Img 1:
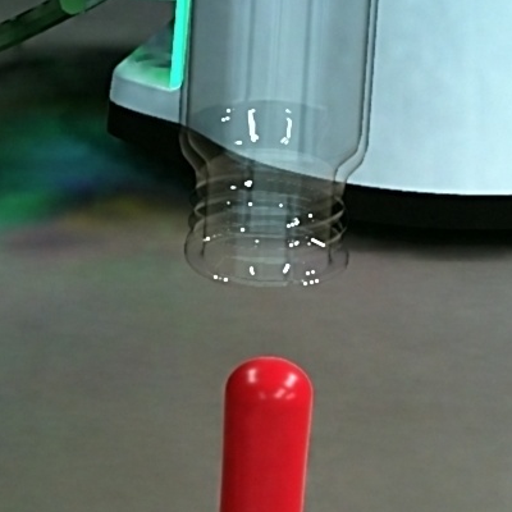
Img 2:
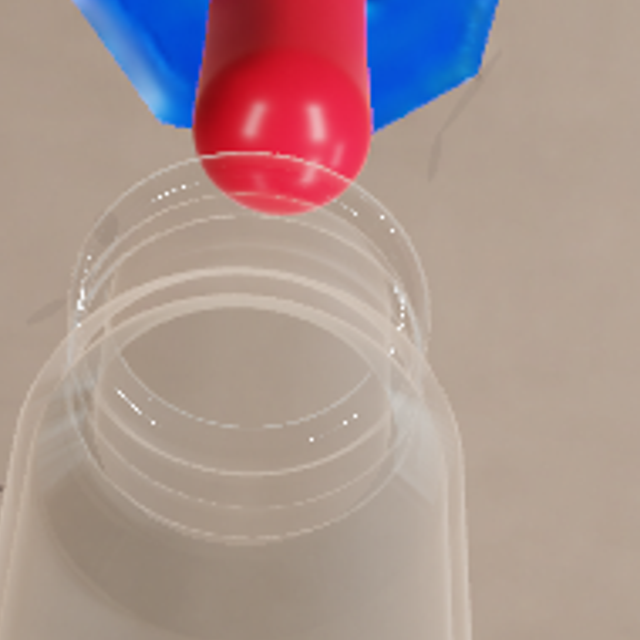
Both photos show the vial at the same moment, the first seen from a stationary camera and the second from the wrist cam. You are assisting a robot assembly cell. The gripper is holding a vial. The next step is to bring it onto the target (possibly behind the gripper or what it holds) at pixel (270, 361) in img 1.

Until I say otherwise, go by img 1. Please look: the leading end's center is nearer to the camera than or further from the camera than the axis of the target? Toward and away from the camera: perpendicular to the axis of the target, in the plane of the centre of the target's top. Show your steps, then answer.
Img 1: leading end at (266, 263), target at (270, 361)
Img 2: leading end at (249, 302), target at (280, 159)
Let g be the gap along the axis, d the offset away from img 1's camera, and s the offset to the right in img 1
s ≈ -1.6 mm
In img 1 it looks 13.9 mm out along the axis: 0.94 g + 0.35 d = 13.9
In img 2 it looks 9.4 mm out along the axis: 0.43 g - 0.9 d + 0.01 s = 9.4
Solving: g = 15.9 mm, d = -2.9 mm
So: Nearer
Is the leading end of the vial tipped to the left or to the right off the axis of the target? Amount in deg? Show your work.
Leading end at (266, 263)
30 mm back along its center line: (277, 63)
If it were straight, that would be at (279, 59)
The difference has a component of 1.4 px to the left
At about 7.19 px/mm, that's 1.4 / 7.19 = 0.2 mm
Its tail end leans asin(0.2 / 30) = 0° that way
So: 0 degrees
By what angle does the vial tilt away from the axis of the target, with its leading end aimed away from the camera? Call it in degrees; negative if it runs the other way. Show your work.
If it were straight, the vial would be seen about 71° from end-on
It's seen about 68° from end-on
Its tail end leans 71 - 68 = 3° nearer to the camera, so its leading end points further from the camera
So: 3
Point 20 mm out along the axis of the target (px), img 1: (279, 229)
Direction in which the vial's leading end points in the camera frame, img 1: [-0.06, 0.92, 0.39]
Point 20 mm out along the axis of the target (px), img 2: (274, 295)
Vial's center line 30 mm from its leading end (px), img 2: (230, 583)
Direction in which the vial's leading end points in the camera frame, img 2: [0.01, -0.47, 0.88]
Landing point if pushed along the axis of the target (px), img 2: (255, 195)
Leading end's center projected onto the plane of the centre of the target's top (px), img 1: (259, 367)
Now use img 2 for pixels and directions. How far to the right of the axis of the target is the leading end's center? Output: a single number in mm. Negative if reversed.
-1.6
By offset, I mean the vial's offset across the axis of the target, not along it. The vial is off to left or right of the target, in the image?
Left
